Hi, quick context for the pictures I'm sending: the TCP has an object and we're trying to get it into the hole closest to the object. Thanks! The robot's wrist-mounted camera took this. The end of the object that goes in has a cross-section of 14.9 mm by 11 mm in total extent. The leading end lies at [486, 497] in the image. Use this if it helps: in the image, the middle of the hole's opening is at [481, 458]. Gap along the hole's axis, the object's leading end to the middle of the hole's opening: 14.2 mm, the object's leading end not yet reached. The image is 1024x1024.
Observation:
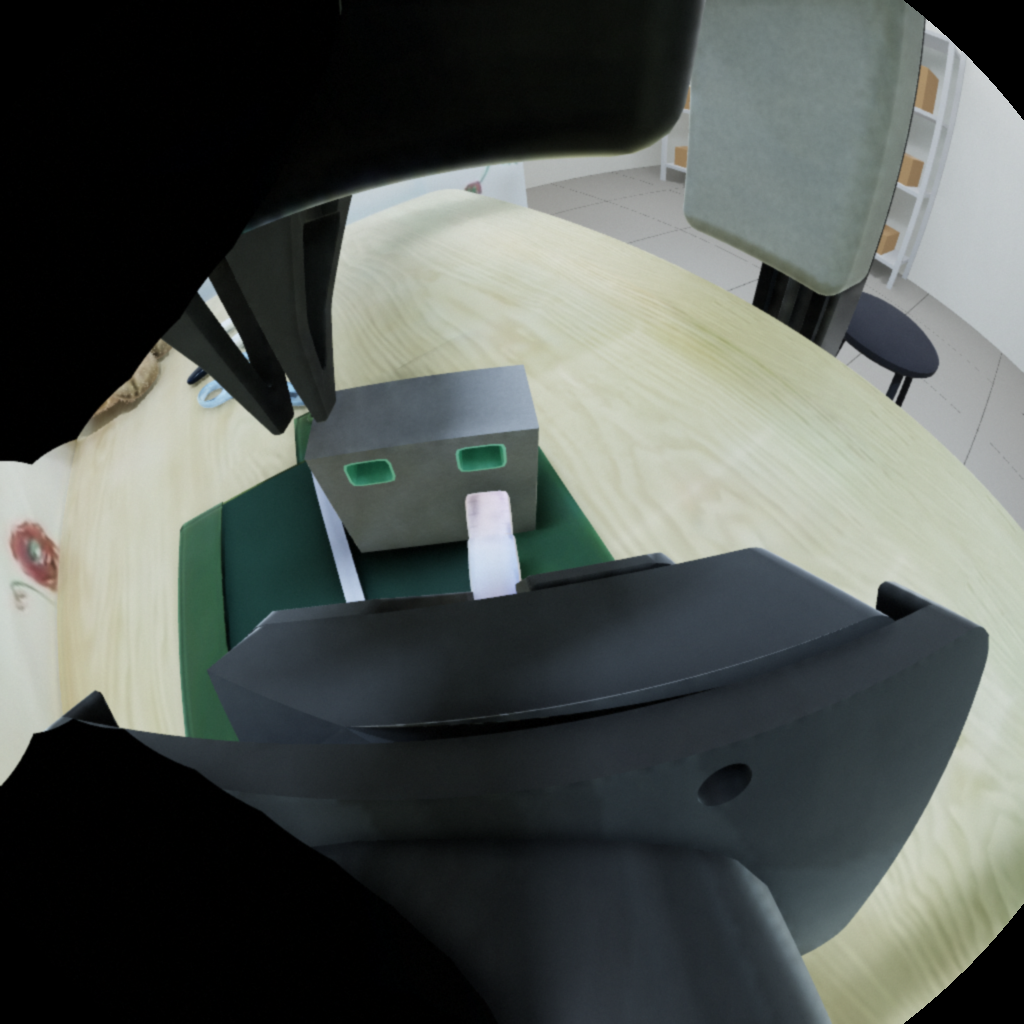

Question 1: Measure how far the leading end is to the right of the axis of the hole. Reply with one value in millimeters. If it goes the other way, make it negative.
0.2
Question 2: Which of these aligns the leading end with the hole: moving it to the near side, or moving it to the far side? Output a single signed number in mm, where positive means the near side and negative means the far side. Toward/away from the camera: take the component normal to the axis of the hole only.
4.3
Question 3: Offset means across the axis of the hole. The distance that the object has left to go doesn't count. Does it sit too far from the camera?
Yes.
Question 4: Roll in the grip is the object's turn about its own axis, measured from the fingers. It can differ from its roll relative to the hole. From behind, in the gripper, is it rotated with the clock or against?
with
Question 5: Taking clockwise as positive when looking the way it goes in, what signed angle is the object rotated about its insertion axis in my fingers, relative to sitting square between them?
6°
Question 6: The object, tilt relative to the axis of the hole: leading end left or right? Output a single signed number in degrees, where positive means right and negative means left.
1
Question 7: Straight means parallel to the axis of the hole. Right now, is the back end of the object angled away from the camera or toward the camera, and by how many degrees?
Toward the camera, 6 degrees
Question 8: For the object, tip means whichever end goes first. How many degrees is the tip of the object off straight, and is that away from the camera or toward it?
6°, away from the camera
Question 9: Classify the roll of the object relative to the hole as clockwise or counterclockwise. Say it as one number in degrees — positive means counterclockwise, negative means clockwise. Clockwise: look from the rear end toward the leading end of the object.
-1
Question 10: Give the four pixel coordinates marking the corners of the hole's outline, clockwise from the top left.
[457, 449], [502, 444], [504, 466], [461, 471]
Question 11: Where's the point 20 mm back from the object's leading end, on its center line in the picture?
[491, 544]
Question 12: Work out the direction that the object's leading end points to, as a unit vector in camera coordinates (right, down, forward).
[-0.11, -0.77, 0.63]
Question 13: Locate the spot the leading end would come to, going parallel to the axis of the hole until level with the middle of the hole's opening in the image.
[483, 465]
